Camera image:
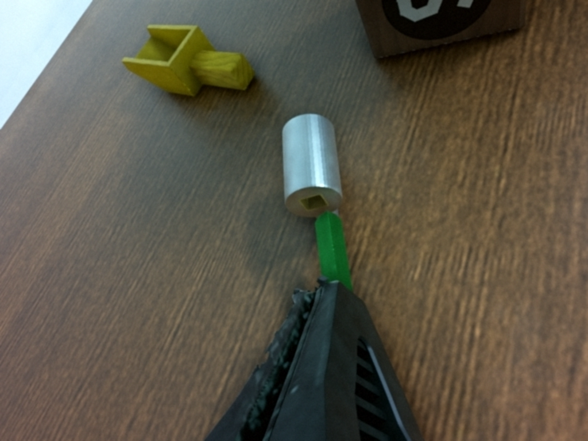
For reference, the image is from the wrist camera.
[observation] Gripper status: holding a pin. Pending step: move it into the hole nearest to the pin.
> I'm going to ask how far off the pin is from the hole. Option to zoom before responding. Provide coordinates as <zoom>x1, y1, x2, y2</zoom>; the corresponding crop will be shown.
<zoom>240, 160, 380, 300</zoom>
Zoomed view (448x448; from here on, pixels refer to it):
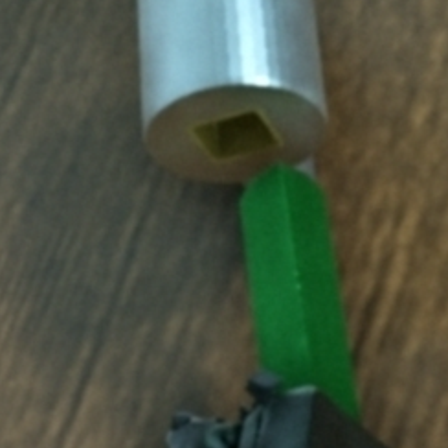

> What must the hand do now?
Swing the pin's rear end 2° left, pivoting on its leading end. Turn it 27° clockwise, as seen from its rear end. Shift the pin 3.8 mm left. Then slide it straight in.

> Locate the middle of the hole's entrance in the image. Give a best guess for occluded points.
(235, 136)

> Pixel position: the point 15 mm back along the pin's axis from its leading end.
(298, 317)

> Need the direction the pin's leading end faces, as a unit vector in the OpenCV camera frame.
[-0.08, -0.86, 0.50]

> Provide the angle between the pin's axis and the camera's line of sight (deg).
60

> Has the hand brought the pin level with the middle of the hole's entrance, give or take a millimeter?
no

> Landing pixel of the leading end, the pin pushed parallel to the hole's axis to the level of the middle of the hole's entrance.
(274, 131)

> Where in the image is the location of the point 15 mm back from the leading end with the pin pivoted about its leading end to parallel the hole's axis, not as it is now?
(292, 316)
